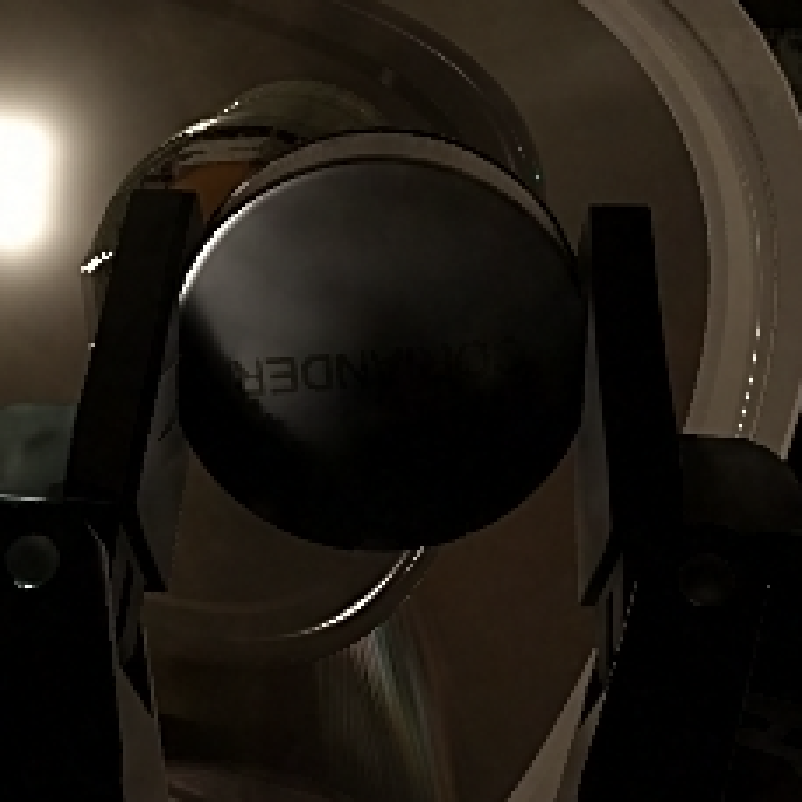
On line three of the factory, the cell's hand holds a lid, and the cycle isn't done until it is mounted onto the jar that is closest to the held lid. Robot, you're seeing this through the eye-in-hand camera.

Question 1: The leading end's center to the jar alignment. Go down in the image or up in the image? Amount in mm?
0.0 mm
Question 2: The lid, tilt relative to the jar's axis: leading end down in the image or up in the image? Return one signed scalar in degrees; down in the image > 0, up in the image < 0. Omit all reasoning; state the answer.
-3
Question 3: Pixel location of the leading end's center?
(382, 322)
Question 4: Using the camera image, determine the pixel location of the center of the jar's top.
(233, 302)
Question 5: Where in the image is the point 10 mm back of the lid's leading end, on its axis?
(378, 352)
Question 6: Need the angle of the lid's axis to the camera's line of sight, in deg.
18 deg
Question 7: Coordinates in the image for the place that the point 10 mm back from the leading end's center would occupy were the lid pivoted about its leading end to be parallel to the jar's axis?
(379, 347)
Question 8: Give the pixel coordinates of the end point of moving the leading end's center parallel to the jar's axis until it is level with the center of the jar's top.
(384, 305)
